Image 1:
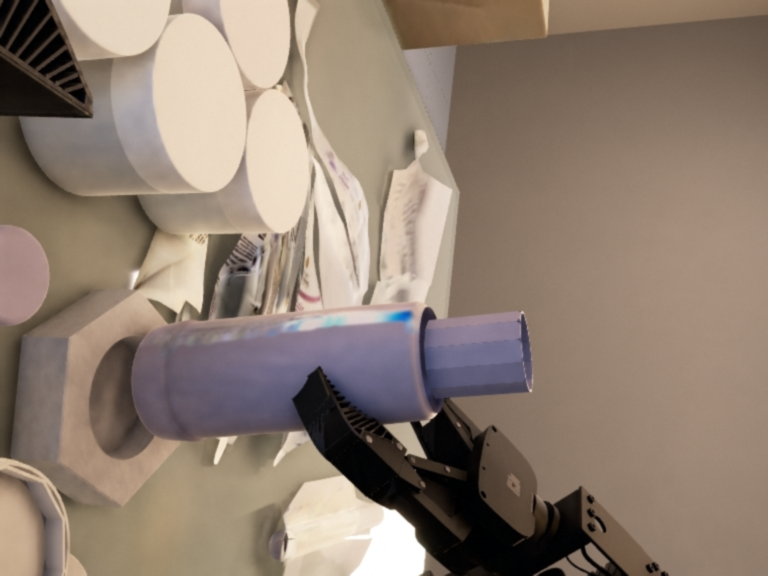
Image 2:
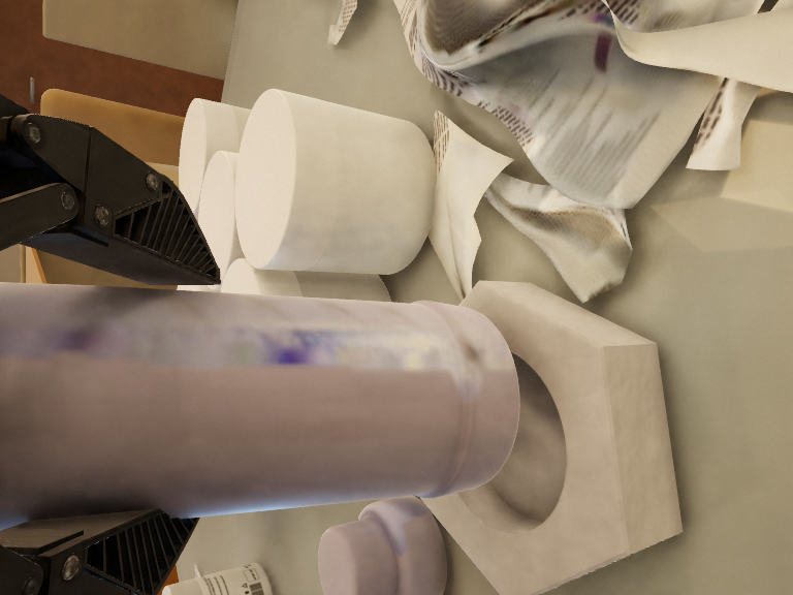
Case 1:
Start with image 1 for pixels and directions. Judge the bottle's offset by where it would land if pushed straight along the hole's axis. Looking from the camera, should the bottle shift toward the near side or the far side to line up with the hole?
Near side
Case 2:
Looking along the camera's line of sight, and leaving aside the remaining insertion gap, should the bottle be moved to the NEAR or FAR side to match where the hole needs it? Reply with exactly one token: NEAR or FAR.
NEAR
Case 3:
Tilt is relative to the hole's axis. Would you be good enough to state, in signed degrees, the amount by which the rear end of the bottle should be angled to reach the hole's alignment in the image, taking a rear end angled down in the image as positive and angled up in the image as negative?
+7.1°
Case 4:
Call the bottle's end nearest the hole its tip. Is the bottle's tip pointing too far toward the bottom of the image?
Yes
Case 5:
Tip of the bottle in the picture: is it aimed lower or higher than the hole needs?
lower
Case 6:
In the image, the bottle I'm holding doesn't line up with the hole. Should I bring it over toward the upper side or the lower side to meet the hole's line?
lower
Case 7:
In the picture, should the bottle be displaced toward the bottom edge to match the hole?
Yes
